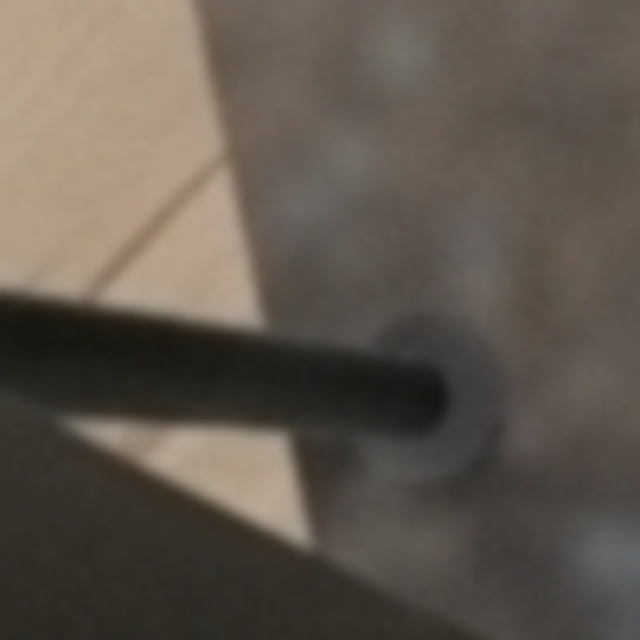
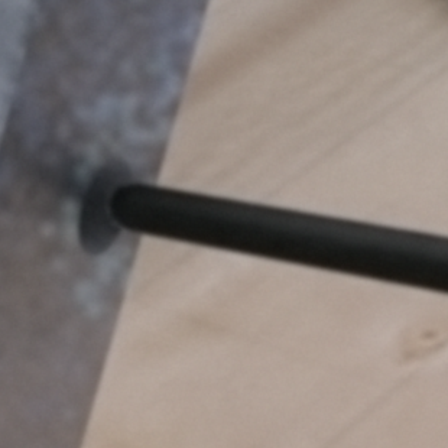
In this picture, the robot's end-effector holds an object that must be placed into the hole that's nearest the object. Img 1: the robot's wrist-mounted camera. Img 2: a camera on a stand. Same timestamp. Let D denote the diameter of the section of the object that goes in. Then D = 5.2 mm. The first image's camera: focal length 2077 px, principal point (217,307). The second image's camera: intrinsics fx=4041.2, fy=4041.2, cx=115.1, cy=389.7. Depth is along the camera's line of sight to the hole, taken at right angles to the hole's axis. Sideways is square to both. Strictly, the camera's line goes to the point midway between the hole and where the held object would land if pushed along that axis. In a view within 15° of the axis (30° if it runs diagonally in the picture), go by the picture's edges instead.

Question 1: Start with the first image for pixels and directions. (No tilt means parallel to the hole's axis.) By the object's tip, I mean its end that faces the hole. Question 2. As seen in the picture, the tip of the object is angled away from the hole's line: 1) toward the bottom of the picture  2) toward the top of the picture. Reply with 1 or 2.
2
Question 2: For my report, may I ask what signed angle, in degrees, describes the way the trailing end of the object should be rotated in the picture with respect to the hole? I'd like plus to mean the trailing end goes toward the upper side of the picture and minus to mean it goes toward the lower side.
+10°
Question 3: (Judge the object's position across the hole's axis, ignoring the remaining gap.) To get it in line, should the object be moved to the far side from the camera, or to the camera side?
To the far side from the camera, 0.6 mm.
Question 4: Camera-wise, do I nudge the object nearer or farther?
farther
